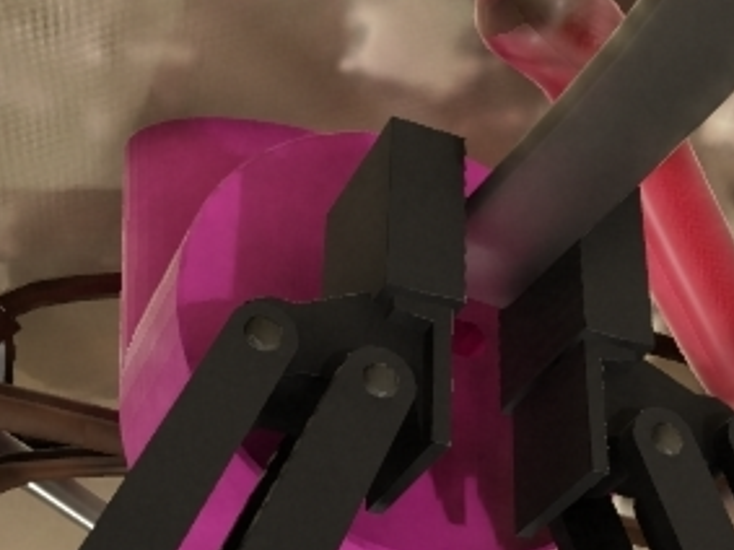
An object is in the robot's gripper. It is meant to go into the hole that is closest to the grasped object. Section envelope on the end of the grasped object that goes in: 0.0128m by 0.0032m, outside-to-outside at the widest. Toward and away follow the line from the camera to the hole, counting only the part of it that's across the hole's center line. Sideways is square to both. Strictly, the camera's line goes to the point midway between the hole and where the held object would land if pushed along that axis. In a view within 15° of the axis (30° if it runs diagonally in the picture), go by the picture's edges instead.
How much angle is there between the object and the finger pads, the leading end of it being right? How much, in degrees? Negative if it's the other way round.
+4

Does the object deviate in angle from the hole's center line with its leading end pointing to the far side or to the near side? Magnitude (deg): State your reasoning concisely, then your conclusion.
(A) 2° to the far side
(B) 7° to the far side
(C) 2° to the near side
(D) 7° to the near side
Leading end at (460, 284)
30 mm back along its center line: (581, 131)
If it were straight, that would be at (600, 108)
The difference has a component of 27.1 px to the near side
At about 6.95 px/mm, that's 27.1 / 6.95 = 3.9 mm
Its tail end leans asin(3.9 / 30) = 7° that way, so its leading end points to the far side
So: B

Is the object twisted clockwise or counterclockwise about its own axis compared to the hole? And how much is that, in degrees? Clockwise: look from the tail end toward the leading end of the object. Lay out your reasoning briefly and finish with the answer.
Across its leading end, its midline runs from (406, 269) to (513, 299)
Matched to the hole, that would run from (406, 271) to (513, 298)
So it's rolled about 2° clockwise
So: clockwise, 2°

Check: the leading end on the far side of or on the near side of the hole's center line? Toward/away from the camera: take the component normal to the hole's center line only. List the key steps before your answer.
Leading end at (460, 284), hole at (427, 328)
Gap along the axis ≈ 12.4 mm
Pushed straight in, it lands at (413, 344)
Its miss has a component of 21.9 px to the near side
Scale that way ≈ 6.89 px/mm
Offset = 21.9 / 6.89 = 3.2 mm
So: near side

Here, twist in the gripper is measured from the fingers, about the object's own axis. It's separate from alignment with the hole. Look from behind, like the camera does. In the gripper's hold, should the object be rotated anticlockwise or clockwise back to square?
It should be rotated anticlockwise by 4 degrees.

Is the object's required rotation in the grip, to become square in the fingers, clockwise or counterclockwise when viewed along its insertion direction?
Counterclockwise

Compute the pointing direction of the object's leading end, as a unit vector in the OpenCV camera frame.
[-0.42, 0.50, 0.76]

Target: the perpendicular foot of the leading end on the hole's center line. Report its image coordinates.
(474, 268)
